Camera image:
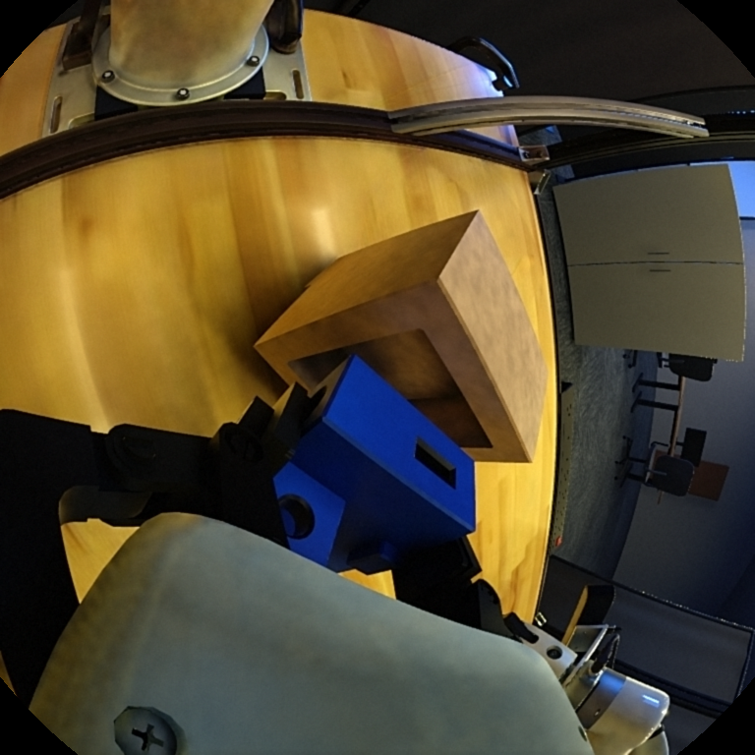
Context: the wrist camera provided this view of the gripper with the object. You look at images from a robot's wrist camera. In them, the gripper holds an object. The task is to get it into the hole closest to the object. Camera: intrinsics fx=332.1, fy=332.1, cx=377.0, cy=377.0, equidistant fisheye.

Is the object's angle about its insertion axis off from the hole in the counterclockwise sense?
Yes.
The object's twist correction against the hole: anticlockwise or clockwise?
The twist correction is clockwise.
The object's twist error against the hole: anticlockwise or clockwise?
The twist error is anticlockwise.
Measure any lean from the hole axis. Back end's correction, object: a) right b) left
b
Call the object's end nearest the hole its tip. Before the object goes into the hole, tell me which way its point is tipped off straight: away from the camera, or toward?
Away
